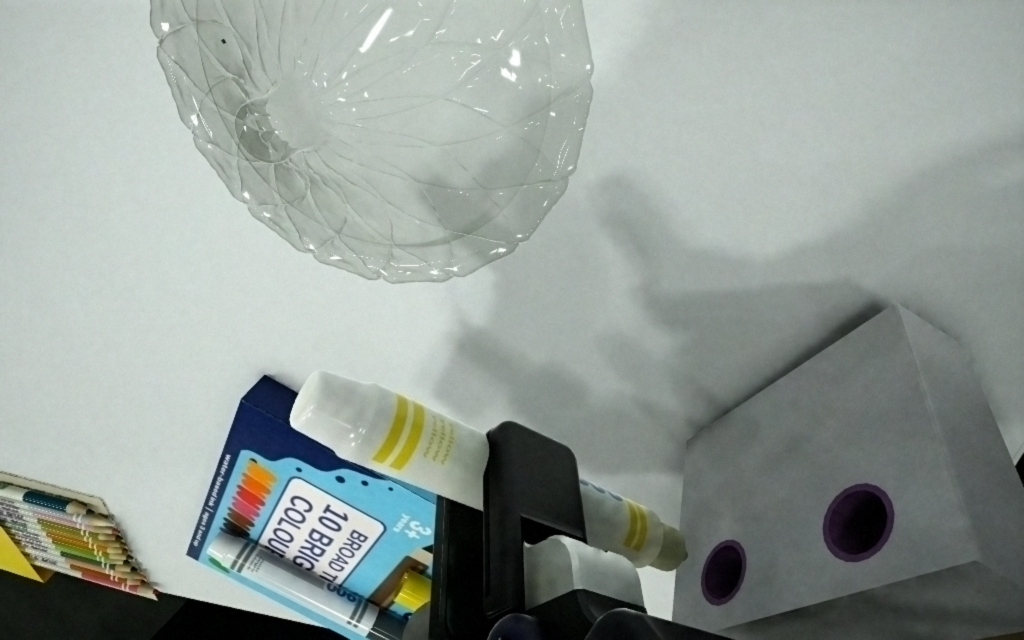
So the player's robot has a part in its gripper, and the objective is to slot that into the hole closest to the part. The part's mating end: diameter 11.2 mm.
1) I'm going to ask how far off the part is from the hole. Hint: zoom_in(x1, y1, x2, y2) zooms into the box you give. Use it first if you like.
zoom_in(510, 360, 790, 640)
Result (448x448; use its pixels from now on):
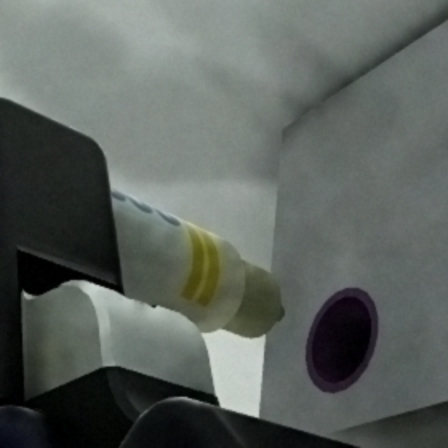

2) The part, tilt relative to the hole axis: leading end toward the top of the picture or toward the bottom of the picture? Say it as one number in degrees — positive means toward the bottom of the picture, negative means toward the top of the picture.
-4

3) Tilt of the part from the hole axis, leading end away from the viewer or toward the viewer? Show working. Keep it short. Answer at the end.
If it were straight, the part would be seen about 59° from end-on
It's seen about 37° from end-on
Its tail end leans 59 - 37 = 22° toward the viewer, so its leading end points away from the viewer
Answer: away

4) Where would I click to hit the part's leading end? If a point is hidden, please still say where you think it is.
[280, 313]

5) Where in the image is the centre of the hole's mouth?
[340, 338]

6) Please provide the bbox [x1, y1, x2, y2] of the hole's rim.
[311, 296, 371, 382]

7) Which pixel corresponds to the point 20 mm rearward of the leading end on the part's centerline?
[204, 282]

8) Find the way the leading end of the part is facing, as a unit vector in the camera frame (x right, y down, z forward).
[0.75, 0.46, 0.47]

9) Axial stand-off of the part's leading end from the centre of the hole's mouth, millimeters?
12.4 mm

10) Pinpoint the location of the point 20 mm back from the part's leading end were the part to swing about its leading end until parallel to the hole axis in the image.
[182, 259]

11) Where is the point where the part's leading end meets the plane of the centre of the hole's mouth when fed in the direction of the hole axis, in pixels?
[340, 346]
